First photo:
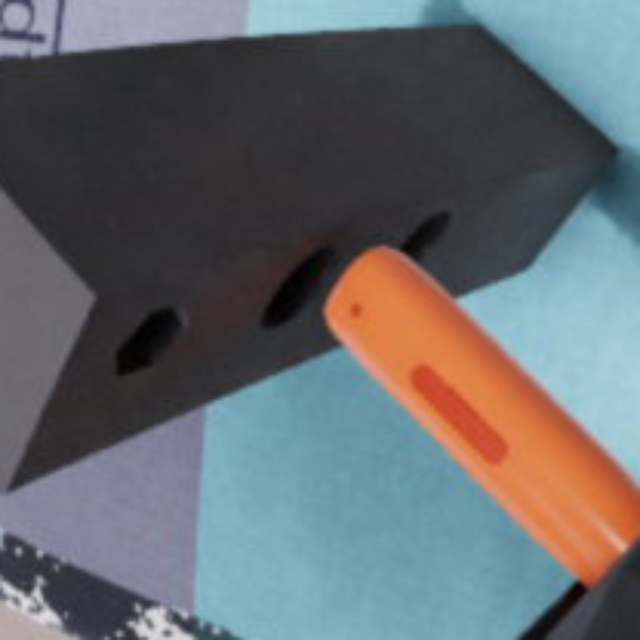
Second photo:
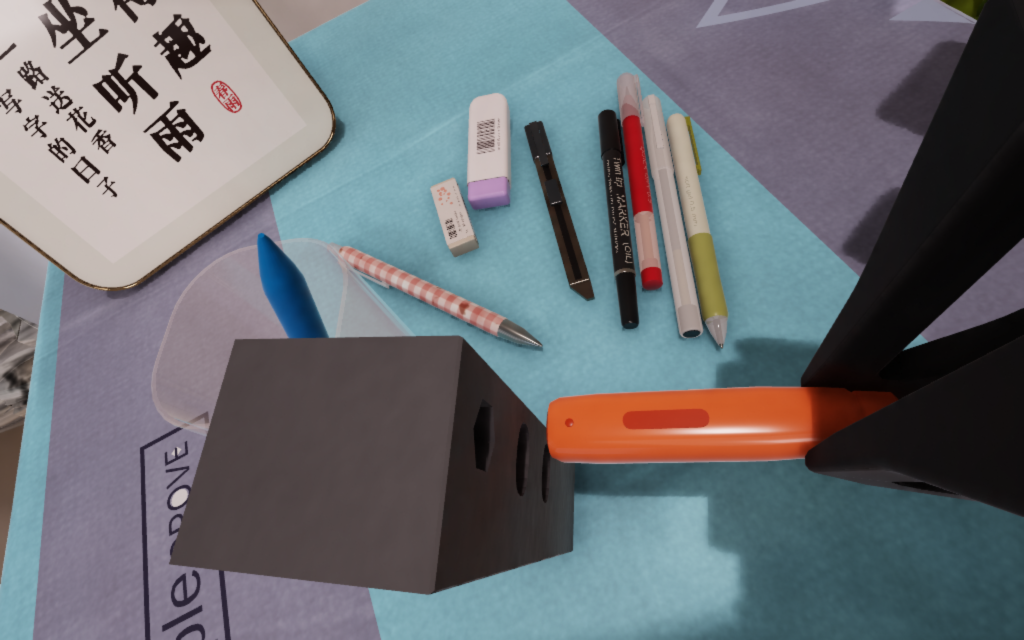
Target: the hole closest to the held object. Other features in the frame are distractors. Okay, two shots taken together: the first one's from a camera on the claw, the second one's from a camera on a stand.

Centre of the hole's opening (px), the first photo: (301, 287)
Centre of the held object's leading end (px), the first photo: (353, 278)
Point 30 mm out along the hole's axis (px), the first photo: (439, 427)
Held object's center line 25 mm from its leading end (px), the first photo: (471, 395)
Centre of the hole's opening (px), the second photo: (523, 458)
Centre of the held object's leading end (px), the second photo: (549, 429)
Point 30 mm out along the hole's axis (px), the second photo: (653, 464)
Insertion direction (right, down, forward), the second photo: [-0.97, 0.02, 0.24]
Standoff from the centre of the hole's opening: 6.0 mm
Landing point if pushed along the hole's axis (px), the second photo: (525, 429)
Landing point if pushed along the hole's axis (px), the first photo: (326, 251)

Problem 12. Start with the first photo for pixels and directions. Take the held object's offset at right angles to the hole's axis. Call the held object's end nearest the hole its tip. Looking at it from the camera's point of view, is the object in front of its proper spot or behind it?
front

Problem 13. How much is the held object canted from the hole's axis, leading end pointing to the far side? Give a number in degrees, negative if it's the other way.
+5

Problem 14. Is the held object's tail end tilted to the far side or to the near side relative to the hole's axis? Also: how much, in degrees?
Near side, 5°
